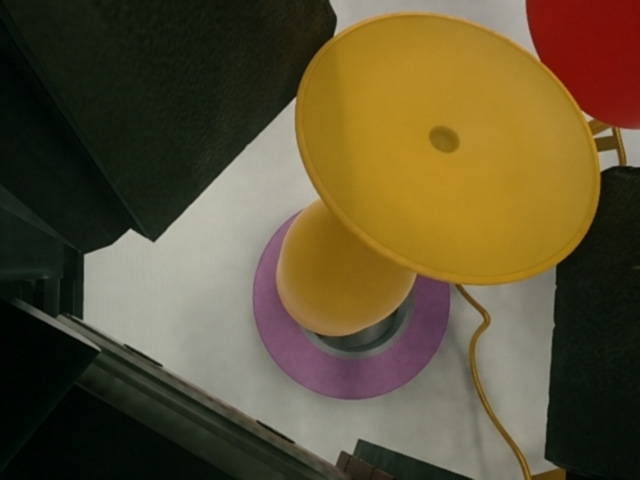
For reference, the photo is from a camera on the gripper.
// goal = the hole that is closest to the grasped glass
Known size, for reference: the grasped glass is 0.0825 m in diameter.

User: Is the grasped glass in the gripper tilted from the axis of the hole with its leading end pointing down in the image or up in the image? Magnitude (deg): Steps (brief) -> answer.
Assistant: Leading end at [334, 276]
50 mm back along its center line: [349, 257]
If it were straight, that would be at [346, 274]
The difference has a component of 17.0 px up in the image
At about 1.76 px/mm, that's 17.0 / 1.76 = 9.7 mm
Its back end leans asin(9.7 / 50) = 11° that way, so its leading end points down in the image
=> 11° down
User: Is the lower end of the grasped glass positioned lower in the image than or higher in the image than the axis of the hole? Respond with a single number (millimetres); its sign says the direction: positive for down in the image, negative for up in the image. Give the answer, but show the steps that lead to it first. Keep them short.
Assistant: Leading end at [334, 276], hole at [354, 294]
Gap along the axis ≈ 8.6 mm
Pushed straight in, it lands at [332, 276]
Its miss has a component of 17.7 px up in the image
Scale that way ≈ 1.36 px/mm
Offset = 17.7 / 1.36 = 13.0 mm
=> -13.0
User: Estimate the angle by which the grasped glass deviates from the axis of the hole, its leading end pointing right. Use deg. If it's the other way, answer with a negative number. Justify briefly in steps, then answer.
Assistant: Leading end at [334, 276]
50 mm back along its center line: [349, 257]
If it were straight, that would be at [346, 274]
The difference has a component of 3.4 px right
At about 1.74 px/mm, that's 3.4 / 1.74 = 2.0 mm
Its back end leans asin(2.0 / 50) = 2° that way, so its leading end points left
=> -2
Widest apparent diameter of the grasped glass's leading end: 116 px
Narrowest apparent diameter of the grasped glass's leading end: 111 px
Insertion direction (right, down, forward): [-0.09, 0.13, 0.99]
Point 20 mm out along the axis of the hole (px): [360, 295]
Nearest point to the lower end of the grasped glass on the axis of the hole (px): [356, 294]
